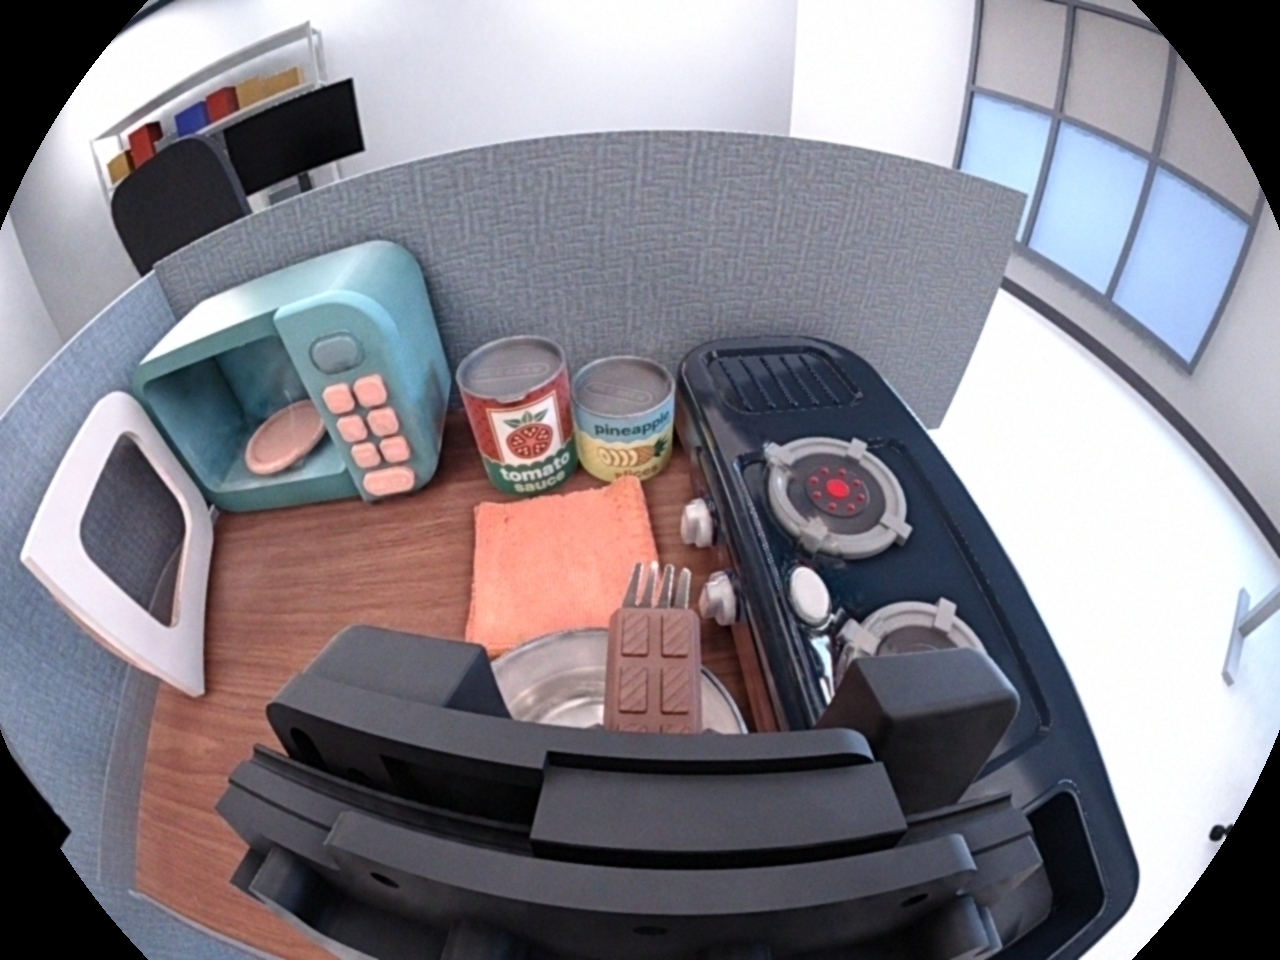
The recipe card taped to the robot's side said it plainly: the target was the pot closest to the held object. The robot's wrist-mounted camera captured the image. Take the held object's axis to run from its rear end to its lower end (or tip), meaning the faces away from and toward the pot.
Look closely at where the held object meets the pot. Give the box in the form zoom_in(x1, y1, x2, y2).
zoom_in(190, 280, 870, 960)
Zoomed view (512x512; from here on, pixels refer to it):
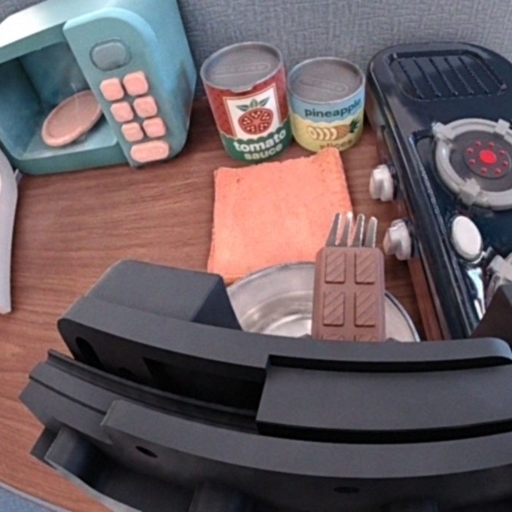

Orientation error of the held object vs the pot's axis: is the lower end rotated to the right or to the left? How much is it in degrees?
1° left

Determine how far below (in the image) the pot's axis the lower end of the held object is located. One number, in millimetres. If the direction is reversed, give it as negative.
-23.4

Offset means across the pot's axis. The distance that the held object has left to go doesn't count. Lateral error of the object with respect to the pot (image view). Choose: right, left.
Right

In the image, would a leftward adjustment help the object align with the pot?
Yes
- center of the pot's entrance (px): (301,366)
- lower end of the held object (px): (348,315)
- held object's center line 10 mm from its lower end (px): (349,309)
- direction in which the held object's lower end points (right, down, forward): [-0.01, 0.67, 0.74]
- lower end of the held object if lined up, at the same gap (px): (298,362)
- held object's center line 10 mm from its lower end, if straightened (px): (348,309)
